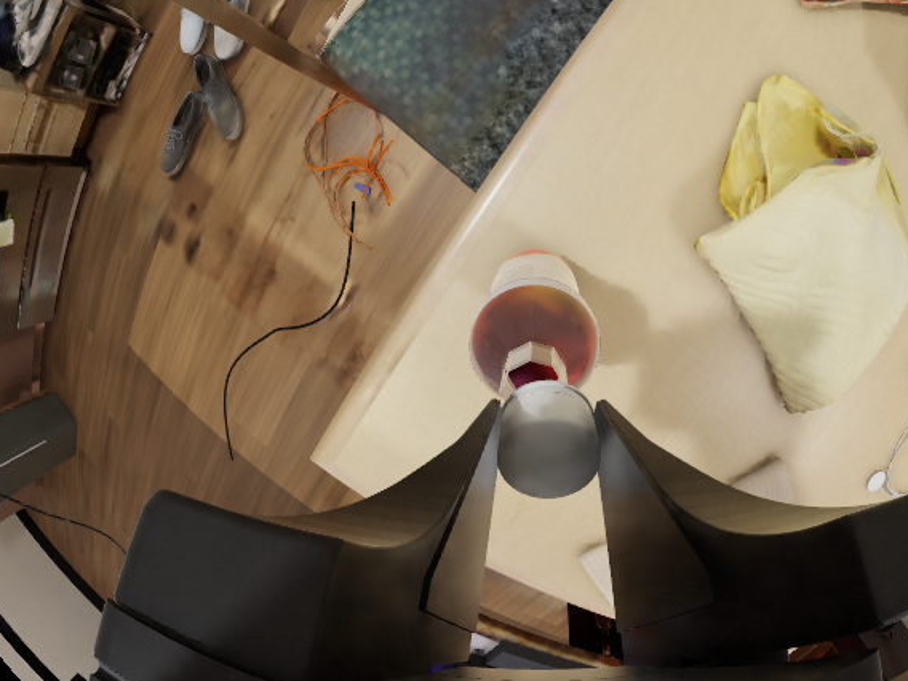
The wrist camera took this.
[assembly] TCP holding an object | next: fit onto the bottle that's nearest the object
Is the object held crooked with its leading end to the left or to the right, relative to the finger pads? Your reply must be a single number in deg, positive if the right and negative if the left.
+0.4
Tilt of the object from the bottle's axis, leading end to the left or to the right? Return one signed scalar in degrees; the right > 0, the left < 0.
-0.4
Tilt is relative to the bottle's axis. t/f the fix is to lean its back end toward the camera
true
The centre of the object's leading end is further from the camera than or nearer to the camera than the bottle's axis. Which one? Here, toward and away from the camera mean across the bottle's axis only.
Further
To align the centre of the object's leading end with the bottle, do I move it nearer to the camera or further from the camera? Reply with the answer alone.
Nearer
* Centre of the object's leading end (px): (547, 421)
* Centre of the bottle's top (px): (533, 389)
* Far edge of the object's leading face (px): (546, 459)
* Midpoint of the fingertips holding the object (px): (544, 408)
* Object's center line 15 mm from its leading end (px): (547, 446)
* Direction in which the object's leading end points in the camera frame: [0.04, -0.17, 0.99]
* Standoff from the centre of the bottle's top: 21.9 mm
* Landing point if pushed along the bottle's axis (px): (546, 395)
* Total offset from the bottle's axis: 5.6 mm
